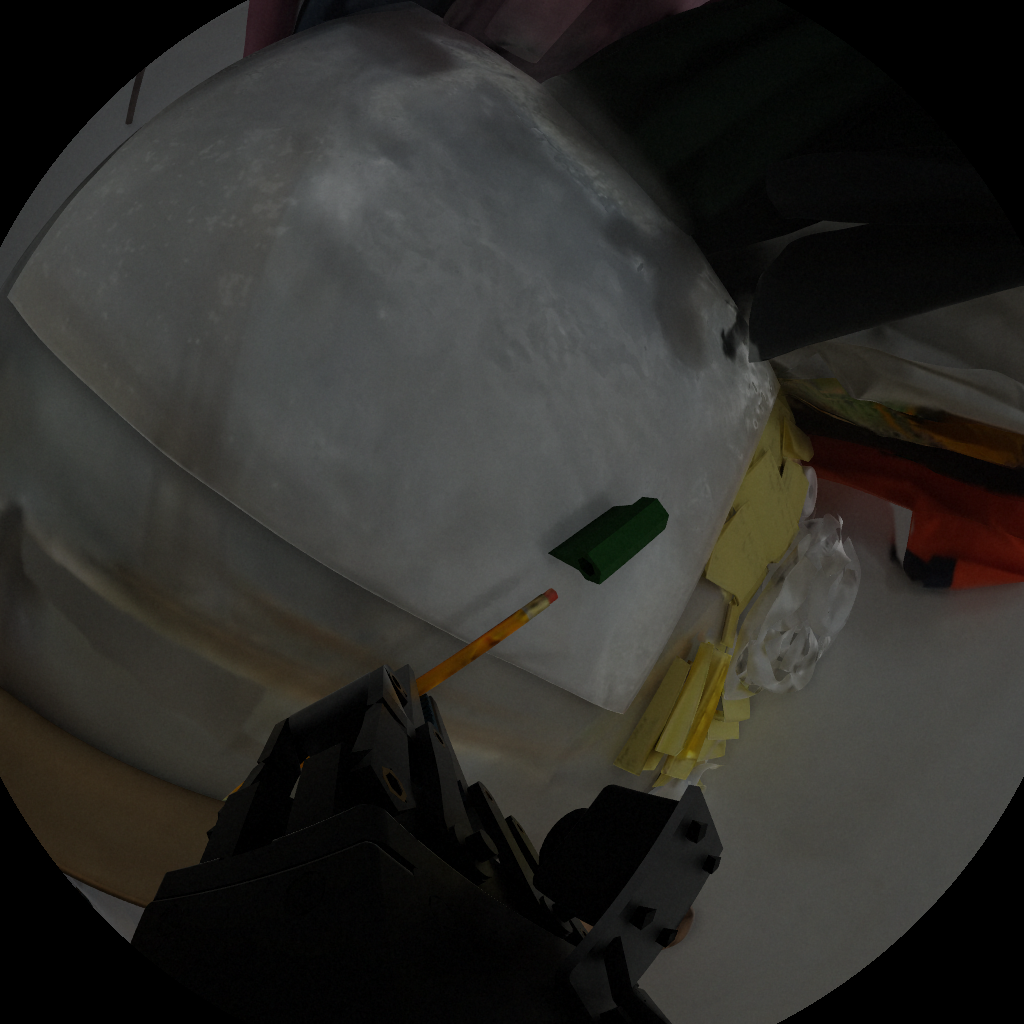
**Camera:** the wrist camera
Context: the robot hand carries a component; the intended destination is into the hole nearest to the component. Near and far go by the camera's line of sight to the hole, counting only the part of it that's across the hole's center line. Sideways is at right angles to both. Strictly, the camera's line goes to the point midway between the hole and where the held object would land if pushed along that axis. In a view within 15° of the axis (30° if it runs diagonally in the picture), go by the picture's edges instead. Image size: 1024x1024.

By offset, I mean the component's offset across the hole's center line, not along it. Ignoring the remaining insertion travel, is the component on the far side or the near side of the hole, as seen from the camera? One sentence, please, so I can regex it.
It is on the far side.
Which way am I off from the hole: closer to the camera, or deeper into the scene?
Deeper into the scene.
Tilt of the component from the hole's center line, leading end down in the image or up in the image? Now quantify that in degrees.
0 deg
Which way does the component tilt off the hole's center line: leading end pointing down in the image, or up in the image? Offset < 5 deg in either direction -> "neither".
neither
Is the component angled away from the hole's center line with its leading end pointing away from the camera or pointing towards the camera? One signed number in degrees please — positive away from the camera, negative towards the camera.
1
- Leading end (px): x=554, y=592
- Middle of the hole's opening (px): x=586, y=566
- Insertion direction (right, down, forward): [0.79, -0.49, 0.37]
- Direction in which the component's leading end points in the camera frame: [0.79, -0.48, 0.39]
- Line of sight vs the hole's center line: 64 deg
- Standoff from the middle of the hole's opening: 19 mm
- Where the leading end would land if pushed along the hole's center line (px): x=582, y=571
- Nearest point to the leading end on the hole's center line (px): x=557, y=588
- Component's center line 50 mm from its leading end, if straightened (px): x=469, y=654
